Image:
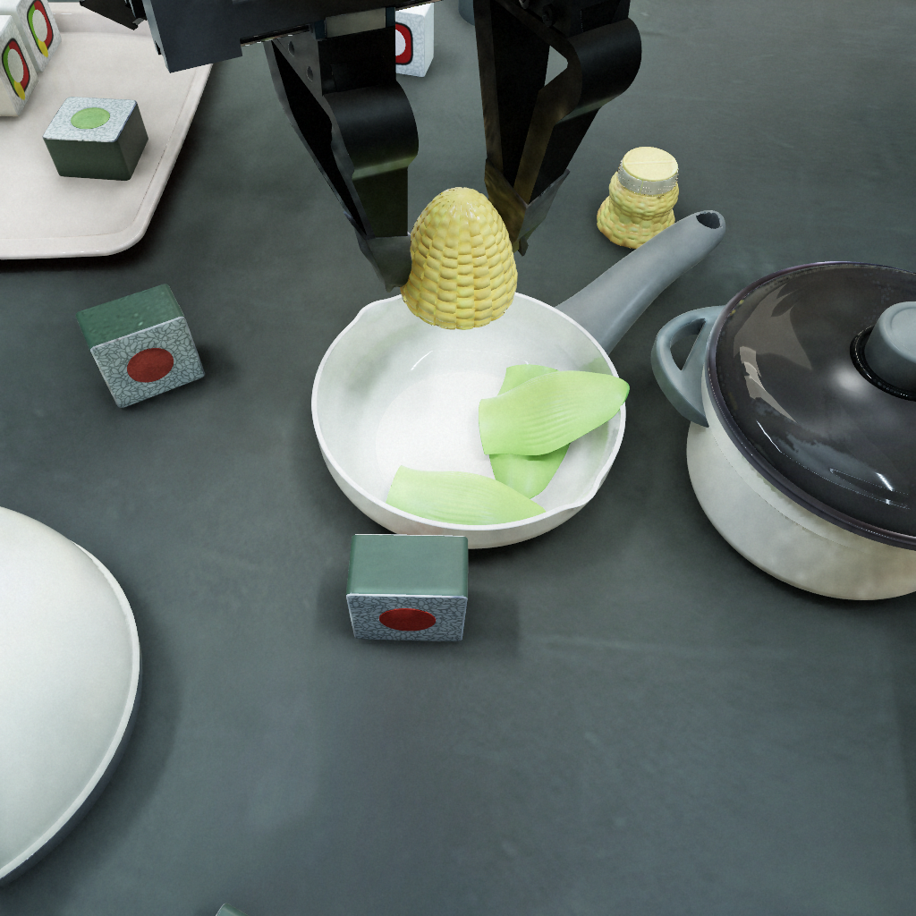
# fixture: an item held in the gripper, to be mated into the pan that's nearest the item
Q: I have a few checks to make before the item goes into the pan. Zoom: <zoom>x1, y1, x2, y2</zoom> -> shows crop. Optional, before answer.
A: <zoom>190, 110, 730, 650</zoom>
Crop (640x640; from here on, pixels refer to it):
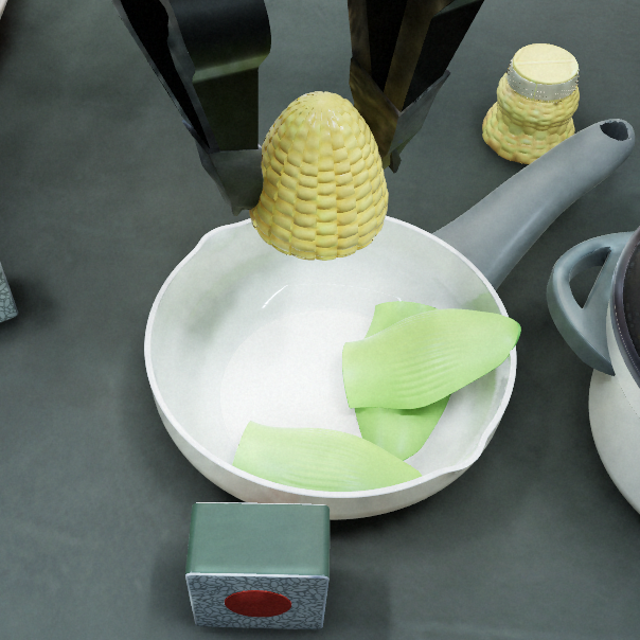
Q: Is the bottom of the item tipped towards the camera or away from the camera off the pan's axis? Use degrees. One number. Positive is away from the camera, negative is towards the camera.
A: 0
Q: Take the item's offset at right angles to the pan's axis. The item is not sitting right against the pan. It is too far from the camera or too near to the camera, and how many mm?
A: Too far from the camera, by 10 mm.
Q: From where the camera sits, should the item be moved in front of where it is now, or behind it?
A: in front
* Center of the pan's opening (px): [329, 338]
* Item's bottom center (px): [317, 212]
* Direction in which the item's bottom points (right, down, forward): [-0.03, 0.57, 0.82]
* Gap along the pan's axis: 43 mm
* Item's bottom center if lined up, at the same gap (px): [336, 239]
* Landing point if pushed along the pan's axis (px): [313, 312]
